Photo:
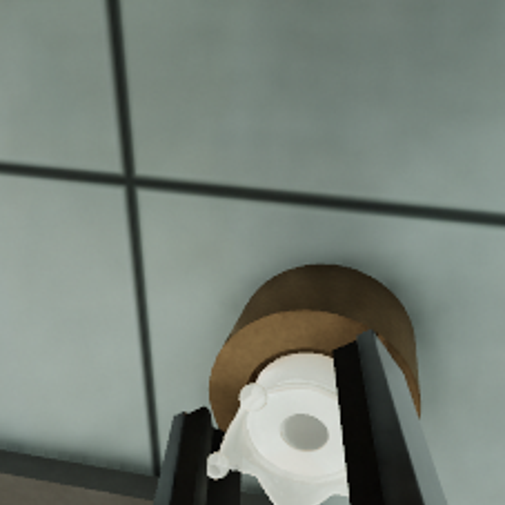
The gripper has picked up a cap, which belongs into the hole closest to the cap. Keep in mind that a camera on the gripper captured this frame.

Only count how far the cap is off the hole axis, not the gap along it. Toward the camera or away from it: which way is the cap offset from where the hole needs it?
Toward
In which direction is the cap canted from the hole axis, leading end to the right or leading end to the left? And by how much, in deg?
1° right
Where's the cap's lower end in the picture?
(310, 404)
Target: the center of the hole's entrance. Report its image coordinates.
(310, 407)
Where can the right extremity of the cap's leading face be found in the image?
(370, 418)
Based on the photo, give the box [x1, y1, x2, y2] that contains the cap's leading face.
[253, 352, 371, 450]
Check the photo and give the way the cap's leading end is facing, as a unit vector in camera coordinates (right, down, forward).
[0.21, -0.48, 0.85]
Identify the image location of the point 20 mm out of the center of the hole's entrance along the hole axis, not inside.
(301, 446)
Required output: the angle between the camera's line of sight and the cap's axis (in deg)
36
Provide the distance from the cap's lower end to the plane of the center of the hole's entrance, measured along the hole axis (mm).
3
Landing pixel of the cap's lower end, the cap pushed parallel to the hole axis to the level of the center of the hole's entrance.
(312, 399)
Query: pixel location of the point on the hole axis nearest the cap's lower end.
(309, 412)
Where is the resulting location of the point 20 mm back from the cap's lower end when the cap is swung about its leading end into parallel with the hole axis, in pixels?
(302, 443)
